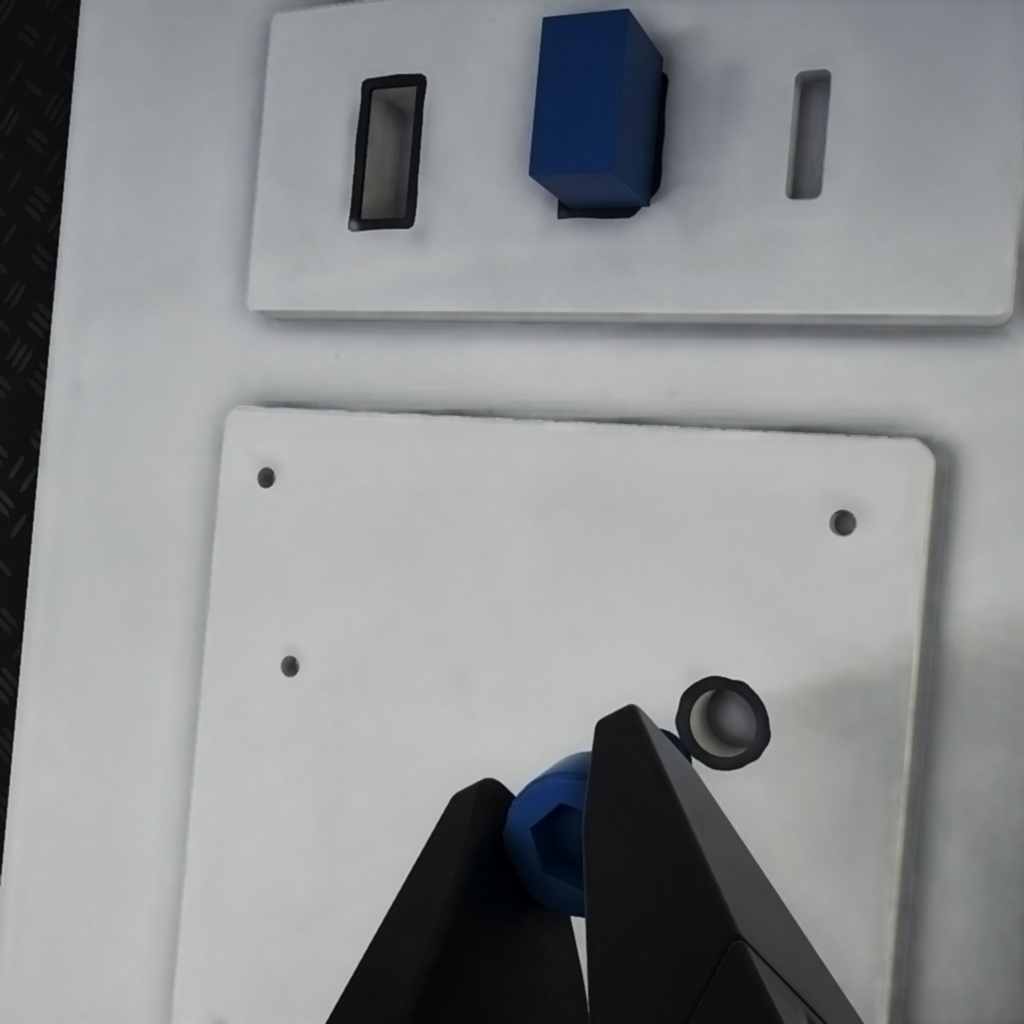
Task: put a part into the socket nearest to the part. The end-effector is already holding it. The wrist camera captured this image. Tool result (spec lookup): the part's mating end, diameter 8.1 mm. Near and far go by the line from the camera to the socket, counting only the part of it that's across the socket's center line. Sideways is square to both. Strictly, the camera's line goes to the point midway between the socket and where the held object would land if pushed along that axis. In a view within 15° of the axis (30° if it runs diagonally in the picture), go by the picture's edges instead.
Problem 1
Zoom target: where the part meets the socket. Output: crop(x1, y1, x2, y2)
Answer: crop(540, 600, 800, 860)
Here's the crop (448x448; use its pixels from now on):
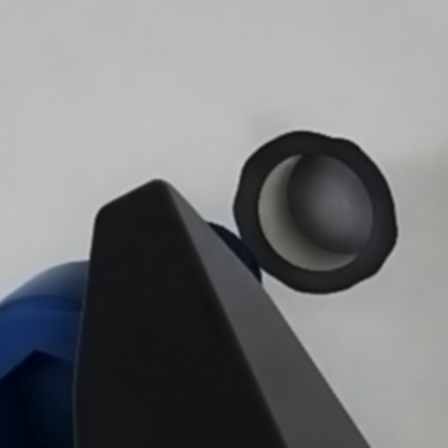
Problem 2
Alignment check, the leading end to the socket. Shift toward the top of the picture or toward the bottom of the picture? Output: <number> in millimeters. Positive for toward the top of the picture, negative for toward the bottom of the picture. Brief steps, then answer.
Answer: Leading end at x=199, y=281, socket at x=313, y=212
Gap along the axis ≈ 31.7 mm
Pushed straight in, it lands at x=318, y=217
Its miss has a component of 6.2 px toward the bottom of the picture
Scale that way ≈ 13.33 px/mm
Offset = 6.2 / 13.33 = 0.5 mm
=> +0.5
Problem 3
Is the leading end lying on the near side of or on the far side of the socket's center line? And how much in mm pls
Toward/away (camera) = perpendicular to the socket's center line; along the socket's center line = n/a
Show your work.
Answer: Leading end at x=199, y=281, socket at x=313, y=212
Gap along the axis ≈ 31.7 mm
Pushed straight in, it lands at x=318, y=217
Its miss has a component of 2.2 px to the near side
Scale that way ≈ 12.49 px/mm
Offset = 2.2 / 12.49 = 0.2 mm
=> Near side, 0.2 mm
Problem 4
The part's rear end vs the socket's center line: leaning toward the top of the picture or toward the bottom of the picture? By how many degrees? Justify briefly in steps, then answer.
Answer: Leading end at x=199, y=281
20 mm back along its center line: x=103, y=375
If it were straight, that would be at x=91, y=340
The difference has a component of 36.4 px toward the bottom of the picture
At about 19.36 px/mm, that's 36.4 / 19.36 = 1.9 mm
Its rear end leans asin(1.9 / 20) = 5° that way, so its leading end points toward the top of the picture
=> Down, 5°
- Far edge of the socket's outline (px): x=263, y=239
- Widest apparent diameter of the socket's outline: 122 px
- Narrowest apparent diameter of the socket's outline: 112 px
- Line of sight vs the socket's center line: 16°
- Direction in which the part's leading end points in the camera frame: [0.37, -0.05, 0.93]
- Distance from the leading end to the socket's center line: 0.5 mm
